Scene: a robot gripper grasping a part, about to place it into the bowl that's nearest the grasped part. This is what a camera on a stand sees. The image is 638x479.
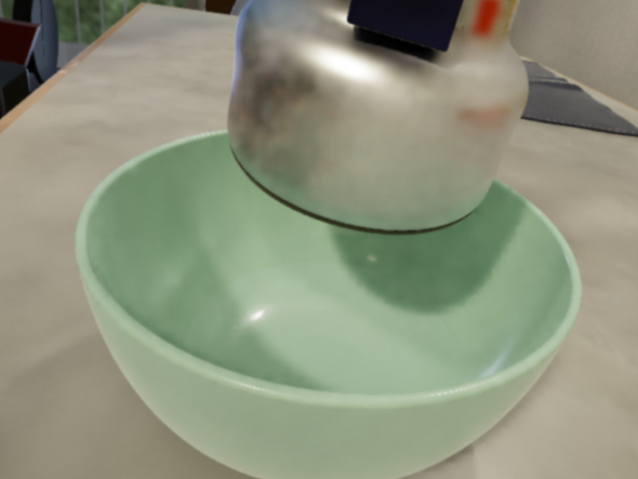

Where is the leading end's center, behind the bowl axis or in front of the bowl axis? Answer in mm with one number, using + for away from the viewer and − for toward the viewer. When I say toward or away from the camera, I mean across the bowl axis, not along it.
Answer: 2

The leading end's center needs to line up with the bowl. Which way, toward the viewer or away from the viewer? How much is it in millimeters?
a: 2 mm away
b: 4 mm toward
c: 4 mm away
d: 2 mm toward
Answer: d

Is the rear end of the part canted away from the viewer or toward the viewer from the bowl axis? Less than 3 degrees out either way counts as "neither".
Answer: Toward

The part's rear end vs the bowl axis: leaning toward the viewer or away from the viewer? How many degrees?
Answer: 6 degrees toward

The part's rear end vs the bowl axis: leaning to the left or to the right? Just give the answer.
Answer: Right

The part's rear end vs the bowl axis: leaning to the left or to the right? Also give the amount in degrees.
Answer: 5 degrees right
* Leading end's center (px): (361, 154)
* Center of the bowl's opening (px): (349, 208)
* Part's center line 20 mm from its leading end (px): (376, 97)
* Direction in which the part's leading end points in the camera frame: [-0.26, 0.83, 0.49]
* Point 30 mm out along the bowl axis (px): (363, 122)
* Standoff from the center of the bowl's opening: 19 mm
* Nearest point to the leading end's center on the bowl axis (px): (358, 156)
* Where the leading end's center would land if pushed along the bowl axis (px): (352, 206)
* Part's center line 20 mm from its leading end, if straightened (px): (371, 94)
